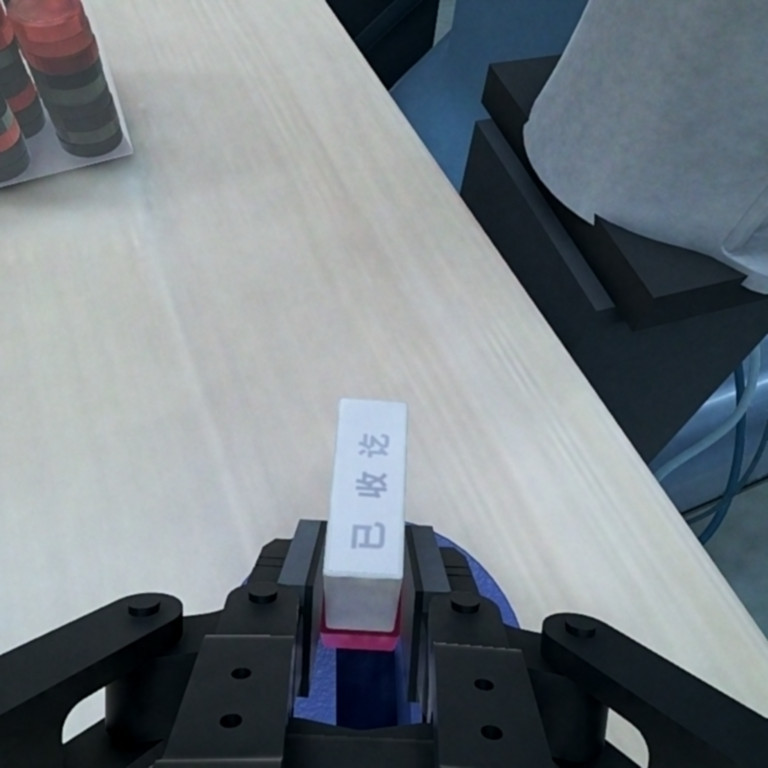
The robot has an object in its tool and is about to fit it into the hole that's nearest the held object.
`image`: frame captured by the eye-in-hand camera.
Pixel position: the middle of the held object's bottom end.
(363, 570)

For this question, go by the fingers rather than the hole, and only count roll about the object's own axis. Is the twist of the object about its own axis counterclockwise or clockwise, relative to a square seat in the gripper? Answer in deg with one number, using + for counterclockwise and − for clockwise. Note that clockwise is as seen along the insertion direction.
-1

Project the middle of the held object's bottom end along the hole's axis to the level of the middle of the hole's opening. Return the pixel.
(361, 582)

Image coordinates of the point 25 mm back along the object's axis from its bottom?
(364, 544)

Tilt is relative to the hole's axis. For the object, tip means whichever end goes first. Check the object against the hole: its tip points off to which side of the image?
Right

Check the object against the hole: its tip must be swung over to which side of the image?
Left

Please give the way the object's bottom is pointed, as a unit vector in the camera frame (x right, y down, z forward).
[-0.04, 0.48, 0.87]

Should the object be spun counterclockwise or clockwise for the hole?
Counterclockwise

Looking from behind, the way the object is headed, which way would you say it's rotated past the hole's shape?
Clockwise.

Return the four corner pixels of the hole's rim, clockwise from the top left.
(336, 592), (404, 591), (413, 755), (335, 758)

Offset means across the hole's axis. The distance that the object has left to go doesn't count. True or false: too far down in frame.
False

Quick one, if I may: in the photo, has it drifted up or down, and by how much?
Up, 22.1 mm

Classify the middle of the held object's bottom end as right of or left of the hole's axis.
left

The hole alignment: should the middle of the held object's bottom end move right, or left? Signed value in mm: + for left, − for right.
-3.2

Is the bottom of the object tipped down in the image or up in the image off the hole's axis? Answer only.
up

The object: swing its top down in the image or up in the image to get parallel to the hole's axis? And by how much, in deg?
4 degrees up

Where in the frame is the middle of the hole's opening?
(372, 669)

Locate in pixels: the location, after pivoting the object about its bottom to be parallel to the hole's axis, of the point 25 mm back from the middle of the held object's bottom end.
(368, 536)
